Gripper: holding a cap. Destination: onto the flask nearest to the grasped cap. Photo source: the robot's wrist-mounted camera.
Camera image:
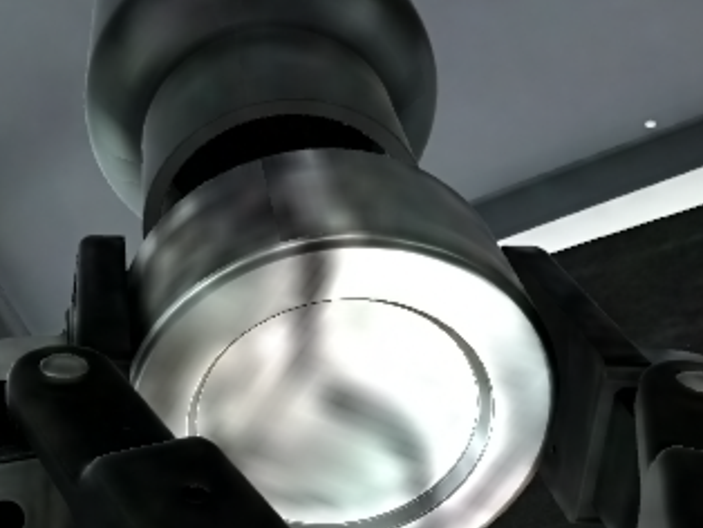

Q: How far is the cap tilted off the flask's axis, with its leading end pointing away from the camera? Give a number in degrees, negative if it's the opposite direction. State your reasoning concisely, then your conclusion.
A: If it were straight, the cap would be seen about 38° from end-on
It's seen about 35° from end-on
Its tail end leans 38 - 35 = 3° closer to the camera, so its leading end points farther from the camera
Final answer: 3
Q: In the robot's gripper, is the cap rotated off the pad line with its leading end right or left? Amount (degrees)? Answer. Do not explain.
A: 0 deg
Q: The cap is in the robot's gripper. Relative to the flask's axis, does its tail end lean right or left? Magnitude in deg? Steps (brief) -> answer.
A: Leading end at [311, 321]
20 mm back along its center line: [335, 410]
If it were straight, that would be at [332, 415]
The difference has a component of 4.6 px right
At about 7.85 px/mm, that's 4.6 / 7.85 = 0.6 mm
Its tail end leans asin(0.6 / 20) = 2° that way, so its leading end points left
Final answer: right, 2 deg
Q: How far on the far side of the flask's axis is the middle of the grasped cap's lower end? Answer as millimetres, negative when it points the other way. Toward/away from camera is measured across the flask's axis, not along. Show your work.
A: Leading end at [311, 321], flask at [285, 227]
Gap along the axis ≈ 29.8 mm
Pushed straight on, it lands at [287, 213]
Its miss has a component of 12.8 px closer to the camera
Scale that way ≈ 5.04 px/mm
Offset = 12.8 / 5.04 = 2.5 mm
Final answer: -2.5
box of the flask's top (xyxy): [142, 97, 429, 340]
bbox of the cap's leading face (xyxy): [117, 146, 506, 471]
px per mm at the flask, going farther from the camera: 5.0
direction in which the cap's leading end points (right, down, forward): [-0.02, -0.44, 0.90]
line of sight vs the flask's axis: 33 deg
